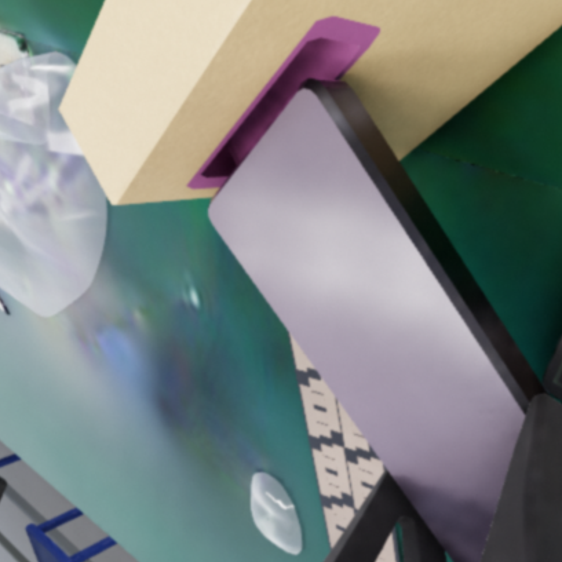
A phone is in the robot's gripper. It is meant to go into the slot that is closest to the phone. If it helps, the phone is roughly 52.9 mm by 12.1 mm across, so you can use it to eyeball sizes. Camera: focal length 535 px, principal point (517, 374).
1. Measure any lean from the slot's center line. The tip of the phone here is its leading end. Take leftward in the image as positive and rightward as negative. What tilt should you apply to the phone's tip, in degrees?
-7°

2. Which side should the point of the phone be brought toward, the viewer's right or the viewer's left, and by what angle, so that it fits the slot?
The viewer's right, 7°

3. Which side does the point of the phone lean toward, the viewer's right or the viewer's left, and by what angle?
The viewer's left, 7°

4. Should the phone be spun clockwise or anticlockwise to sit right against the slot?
anticlockwise

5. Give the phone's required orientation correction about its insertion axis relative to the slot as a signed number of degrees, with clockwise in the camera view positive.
-4°

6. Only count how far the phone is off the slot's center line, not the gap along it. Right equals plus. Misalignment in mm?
-5 mm

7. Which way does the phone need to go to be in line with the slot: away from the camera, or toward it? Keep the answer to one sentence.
It needs to go toward the camera.

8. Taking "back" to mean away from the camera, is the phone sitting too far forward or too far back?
too far back
